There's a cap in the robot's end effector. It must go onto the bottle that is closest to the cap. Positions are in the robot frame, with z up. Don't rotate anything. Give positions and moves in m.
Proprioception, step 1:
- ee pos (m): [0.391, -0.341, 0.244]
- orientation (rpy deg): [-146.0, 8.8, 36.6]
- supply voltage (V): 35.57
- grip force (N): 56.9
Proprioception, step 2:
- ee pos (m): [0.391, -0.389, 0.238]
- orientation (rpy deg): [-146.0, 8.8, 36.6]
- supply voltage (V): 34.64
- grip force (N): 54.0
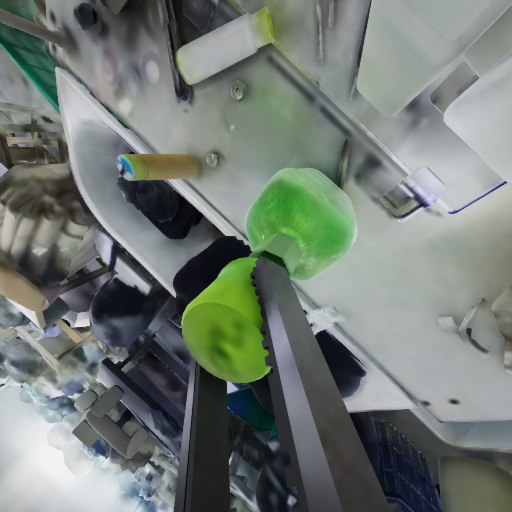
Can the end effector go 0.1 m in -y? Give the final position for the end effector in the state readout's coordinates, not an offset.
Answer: [0.391, -0.489, 0.238]

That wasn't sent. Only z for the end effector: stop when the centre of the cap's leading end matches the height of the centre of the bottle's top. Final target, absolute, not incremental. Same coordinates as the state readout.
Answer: [0.391, -0.389, 0.213]

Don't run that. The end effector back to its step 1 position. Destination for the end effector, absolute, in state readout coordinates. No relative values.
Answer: [0.391, -0.341, 0.244]
